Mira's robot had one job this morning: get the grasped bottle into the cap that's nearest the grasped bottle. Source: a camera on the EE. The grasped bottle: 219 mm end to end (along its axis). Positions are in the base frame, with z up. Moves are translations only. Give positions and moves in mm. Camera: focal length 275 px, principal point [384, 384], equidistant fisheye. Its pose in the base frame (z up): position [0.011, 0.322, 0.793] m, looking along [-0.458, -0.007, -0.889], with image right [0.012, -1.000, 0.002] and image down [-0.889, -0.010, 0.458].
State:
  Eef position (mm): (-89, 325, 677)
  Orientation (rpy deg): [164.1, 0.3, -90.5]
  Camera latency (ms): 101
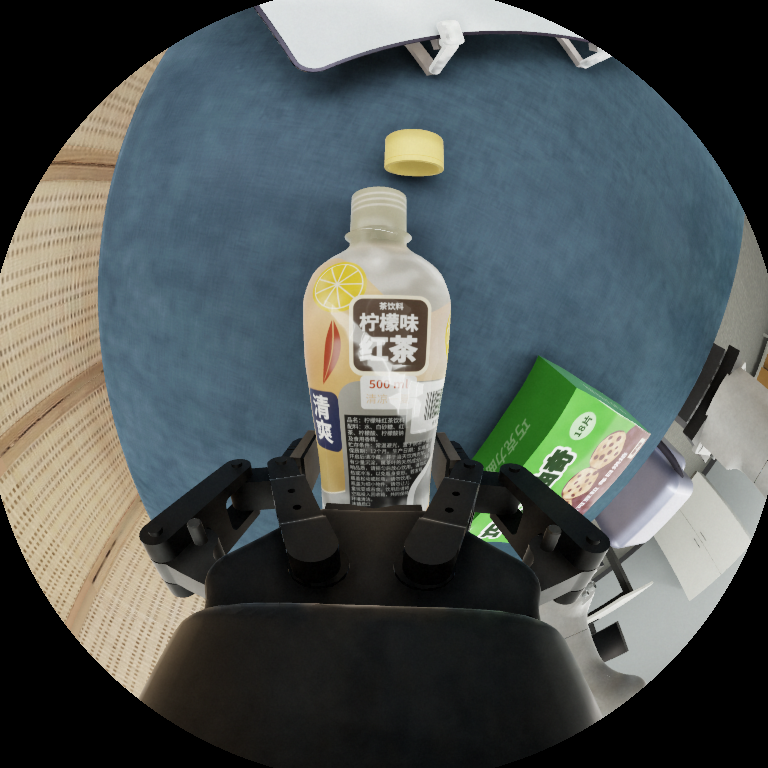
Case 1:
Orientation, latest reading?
[164.1, 0.3, -90.5]
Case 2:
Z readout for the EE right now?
677
